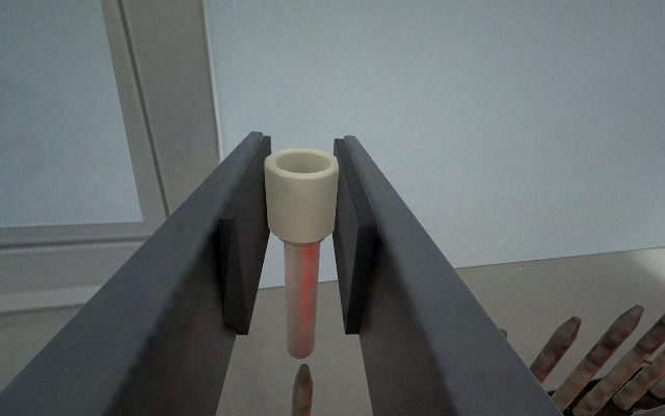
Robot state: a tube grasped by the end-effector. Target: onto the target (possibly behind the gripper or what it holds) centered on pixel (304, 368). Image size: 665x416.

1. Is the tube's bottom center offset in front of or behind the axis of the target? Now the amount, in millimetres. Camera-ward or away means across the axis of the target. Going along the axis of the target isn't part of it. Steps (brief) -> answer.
Bottom at [300, 345], target at [304, 368]
Gap along the axis ≈ 1.7 mm
Pushed straight on, it lands at [300, 347]
Its miss has a component of 20.2 px away from the viewer
Scale that way ≈ 2.21 px/mm
Offset = 20.2 / 2.21 = 9.1 mm
Answer: 9.1 mm behind

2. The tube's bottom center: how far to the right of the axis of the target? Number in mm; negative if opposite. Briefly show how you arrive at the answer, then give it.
Bottom at [300, 345], target at [304, 368]
Gap along the axis ≈ 1.7 mm
Pushed straight on, it lands at [300, 347]
Its miss has a component of 5.0 px to the left
Scale that way ≈ 2.33 px/mm
Offset = 5.0 / 2.33 = 2.1 mm
Answer: -2.1

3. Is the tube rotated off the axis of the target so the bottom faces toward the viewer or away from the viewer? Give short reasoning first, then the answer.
If it were straight, the tube would be seen about 35° from end-on
It's seen about 32° from end-on
Its top leans 35 - 32 = 3° toward the viewer, so its bottom points away from the viewer
Answer: Away

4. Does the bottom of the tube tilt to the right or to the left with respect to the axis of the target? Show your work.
Bottom at [300, 345]
50 mm back along its center line: [301, 259]
If it were straight, that would be at [306, 254]
The difference has a component of 3.8 px to the left
At about 2.85 px/mm, that's 3.8 / 2.85 = 1.3 mm
Its top leans asin(1.3 / 50) = 1° that way, so its bottom points to the right
Answer: Right

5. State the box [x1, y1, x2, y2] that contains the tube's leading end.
[286, 333, 314, 358]

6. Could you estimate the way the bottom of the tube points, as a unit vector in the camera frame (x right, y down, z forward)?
[-0.07, 0.85, 0.52]
